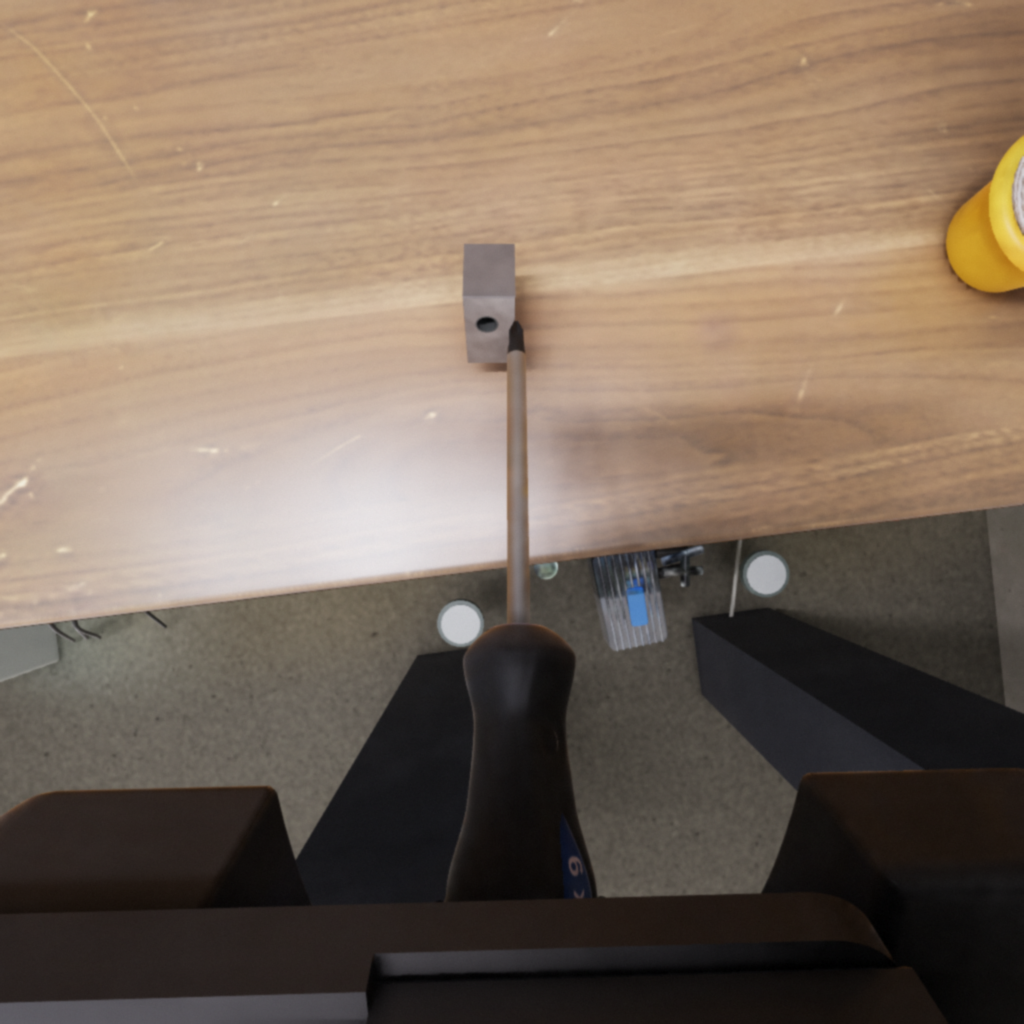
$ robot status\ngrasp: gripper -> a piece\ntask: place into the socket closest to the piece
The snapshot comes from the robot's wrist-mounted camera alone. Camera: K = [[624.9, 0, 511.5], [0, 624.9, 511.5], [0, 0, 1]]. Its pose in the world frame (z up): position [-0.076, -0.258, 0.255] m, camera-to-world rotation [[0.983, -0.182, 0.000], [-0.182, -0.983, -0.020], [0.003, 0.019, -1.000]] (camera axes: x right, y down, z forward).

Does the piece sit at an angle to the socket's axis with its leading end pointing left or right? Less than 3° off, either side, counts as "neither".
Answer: neither
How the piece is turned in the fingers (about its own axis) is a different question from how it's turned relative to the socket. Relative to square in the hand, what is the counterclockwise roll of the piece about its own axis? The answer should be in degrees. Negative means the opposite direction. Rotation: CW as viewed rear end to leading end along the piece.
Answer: 0
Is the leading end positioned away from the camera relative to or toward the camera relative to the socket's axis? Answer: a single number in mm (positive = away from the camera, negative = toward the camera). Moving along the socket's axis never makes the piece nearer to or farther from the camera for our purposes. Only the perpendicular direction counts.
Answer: -3.7
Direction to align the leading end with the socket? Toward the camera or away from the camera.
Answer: away
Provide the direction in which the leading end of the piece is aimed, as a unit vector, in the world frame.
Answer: [0.16, 0.89, -0.43]
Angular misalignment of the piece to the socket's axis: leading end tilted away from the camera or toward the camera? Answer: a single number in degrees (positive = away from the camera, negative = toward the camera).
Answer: -1
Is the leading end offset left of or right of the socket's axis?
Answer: right
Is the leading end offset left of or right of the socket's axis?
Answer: right
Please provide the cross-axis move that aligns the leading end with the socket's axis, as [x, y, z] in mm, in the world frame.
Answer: [-9.8, 0.1, -3.1]
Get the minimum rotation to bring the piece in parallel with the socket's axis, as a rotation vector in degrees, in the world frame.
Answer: [-1, 0, 1]
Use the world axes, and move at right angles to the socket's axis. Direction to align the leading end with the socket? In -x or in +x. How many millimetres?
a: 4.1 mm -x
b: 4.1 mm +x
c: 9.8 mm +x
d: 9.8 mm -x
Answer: d
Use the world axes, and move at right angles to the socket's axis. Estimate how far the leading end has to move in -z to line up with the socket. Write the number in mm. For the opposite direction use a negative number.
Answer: +3.1
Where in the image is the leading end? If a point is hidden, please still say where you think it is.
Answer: (516, 322)
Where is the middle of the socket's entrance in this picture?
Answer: (486, 324)
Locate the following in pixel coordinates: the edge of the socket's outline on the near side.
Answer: (486, 317)
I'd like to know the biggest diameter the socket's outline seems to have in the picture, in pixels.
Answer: 20 px
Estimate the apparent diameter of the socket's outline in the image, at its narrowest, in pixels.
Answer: 14 px
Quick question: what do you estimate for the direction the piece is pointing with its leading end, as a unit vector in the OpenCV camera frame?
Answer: [0.00, -0.91, 0.41]
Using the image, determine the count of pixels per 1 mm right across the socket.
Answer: 3.0
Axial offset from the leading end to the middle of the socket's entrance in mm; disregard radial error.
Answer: 2.3 mm
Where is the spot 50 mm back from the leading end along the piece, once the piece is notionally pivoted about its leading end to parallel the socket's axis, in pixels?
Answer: (518, 453)
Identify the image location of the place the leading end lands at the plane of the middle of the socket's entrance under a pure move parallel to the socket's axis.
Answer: (515, 316)
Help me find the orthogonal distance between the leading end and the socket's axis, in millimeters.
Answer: 10.3 mm
